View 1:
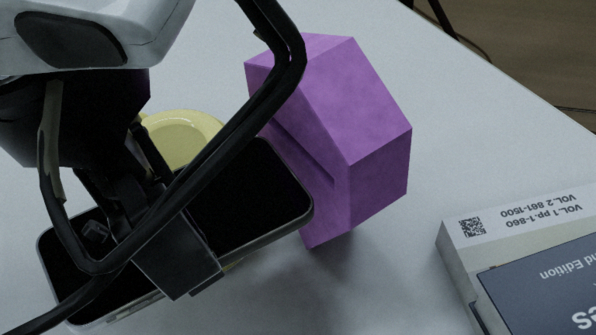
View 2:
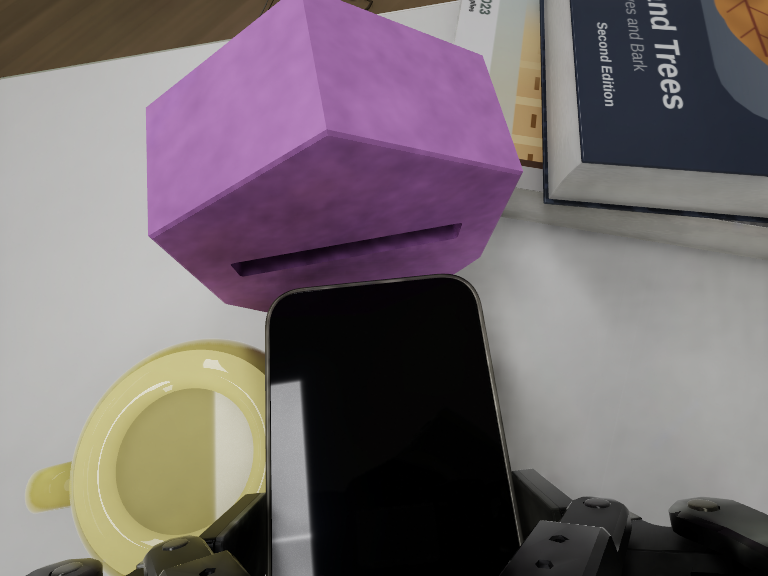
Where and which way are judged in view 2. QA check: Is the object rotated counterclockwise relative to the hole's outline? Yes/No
Yes
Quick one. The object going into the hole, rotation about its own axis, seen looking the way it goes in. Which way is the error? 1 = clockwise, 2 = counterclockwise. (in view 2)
2
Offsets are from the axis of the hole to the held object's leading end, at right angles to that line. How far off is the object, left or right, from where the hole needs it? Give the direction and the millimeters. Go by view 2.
5.0 mm right
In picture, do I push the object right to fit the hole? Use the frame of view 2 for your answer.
No
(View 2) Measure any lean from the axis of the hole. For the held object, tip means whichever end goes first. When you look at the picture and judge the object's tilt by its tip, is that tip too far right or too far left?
The tip is too far right.
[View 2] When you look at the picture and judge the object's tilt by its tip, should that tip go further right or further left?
The tip should go further left.
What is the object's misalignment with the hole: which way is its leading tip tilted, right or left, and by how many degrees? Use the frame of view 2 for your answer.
Right, 6 degrees
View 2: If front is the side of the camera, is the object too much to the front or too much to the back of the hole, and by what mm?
Too much to the back, 13.0 mm.
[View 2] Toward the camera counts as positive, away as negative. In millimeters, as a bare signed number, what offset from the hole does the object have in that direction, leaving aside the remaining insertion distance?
-13.0
